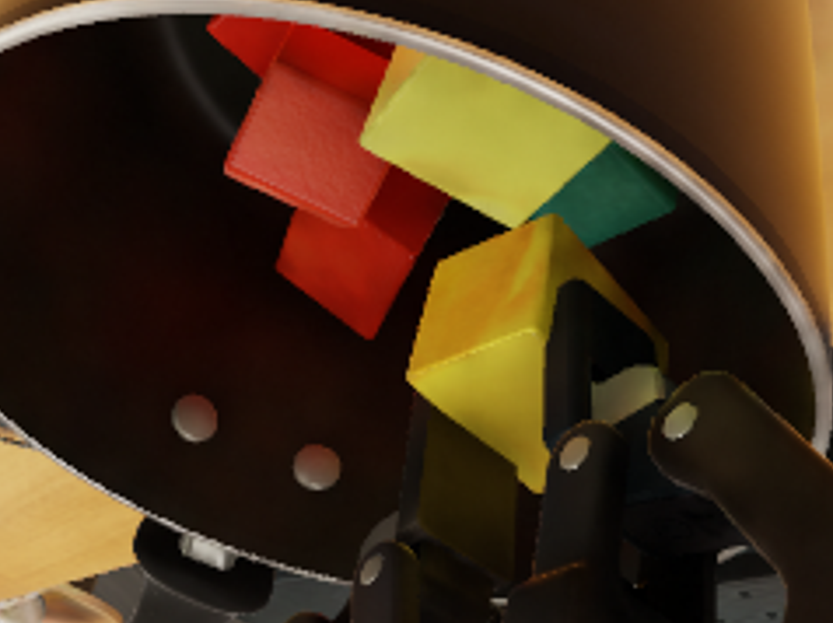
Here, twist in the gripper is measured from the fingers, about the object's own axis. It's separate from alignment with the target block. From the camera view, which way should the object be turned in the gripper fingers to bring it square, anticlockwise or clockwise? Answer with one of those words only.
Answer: anticlockwise
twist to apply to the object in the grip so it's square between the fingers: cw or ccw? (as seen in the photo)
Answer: ccw
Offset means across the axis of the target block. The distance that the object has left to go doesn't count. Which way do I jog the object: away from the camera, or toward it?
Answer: away
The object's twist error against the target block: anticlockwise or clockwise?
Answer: The twist error is clockwise.
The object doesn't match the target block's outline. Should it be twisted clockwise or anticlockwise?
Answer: anticlockwise
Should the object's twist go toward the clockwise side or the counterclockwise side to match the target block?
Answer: counterclockwise
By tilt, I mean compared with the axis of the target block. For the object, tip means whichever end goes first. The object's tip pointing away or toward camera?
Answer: away
